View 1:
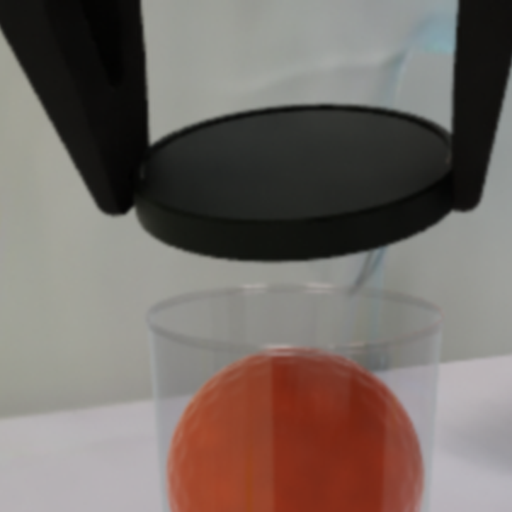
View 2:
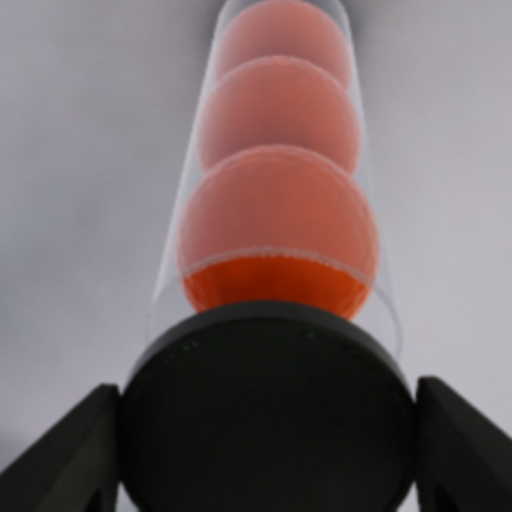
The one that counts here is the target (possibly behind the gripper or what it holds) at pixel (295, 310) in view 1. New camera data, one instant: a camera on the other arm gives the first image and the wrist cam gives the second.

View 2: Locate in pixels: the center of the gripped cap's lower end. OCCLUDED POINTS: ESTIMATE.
[266, 430]
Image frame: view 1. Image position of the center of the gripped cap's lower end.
[297, 192]
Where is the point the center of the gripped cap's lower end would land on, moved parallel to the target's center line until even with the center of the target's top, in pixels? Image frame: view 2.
[269, 347]
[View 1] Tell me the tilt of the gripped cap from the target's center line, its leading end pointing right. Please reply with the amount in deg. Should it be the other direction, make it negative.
4
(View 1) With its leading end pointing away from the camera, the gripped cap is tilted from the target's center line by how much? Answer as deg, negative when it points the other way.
15
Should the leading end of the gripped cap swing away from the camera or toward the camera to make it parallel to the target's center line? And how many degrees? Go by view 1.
Toward, 15°
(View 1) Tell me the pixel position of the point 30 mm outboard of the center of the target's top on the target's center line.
[294, 86]
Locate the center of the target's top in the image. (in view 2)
[272, 349]
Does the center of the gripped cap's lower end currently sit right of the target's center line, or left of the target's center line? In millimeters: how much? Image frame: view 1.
Right, 0.4 mm
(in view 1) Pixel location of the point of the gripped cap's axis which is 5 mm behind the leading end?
[295, 155]
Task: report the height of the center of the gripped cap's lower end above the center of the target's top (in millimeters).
16.7 mm
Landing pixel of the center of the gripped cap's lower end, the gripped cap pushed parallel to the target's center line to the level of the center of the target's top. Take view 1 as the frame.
[297, 311]
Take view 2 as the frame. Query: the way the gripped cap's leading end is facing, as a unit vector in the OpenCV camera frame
[0.02, -0.34, 0.94]
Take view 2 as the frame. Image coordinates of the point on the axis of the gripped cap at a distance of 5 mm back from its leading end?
[266, 452]
